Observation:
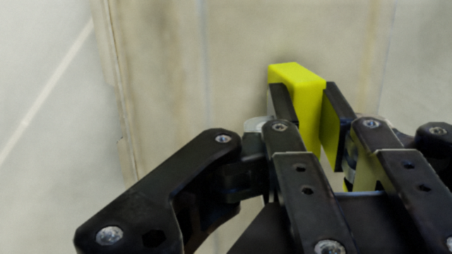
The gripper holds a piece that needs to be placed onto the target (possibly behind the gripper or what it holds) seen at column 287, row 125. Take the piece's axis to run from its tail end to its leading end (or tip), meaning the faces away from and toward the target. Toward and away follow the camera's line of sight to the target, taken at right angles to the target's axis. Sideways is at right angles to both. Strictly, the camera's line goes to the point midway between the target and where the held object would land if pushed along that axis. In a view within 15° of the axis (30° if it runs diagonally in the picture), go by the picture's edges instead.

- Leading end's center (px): (279, 121)
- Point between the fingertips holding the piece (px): (298, 104)
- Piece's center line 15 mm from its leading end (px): (292, 134)
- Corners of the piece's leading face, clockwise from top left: (266, 64), (295, 61), (290, 171), (265, 175)
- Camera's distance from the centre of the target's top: 20.5 cm
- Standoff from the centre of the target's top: 5.3 mm
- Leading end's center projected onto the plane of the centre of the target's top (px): (275, 116)

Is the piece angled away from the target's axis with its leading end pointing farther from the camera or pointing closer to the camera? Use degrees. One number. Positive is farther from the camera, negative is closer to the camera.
4

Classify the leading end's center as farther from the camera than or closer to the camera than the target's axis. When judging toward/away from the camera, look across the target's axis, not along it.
Closer

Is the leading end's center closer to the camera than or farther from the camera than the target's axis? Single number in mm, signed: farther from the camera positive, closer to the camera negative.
-9.1

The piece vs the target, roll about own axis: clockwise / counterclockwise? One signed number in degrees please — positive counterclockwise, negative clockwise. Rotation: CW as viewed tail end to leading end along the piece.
-1

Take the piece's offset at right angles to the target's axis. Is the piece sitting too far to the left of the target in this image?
Yes

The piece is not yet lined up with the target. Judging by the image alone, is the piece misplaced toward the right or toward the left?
Toward the left
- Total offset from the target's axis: 9.2 mm
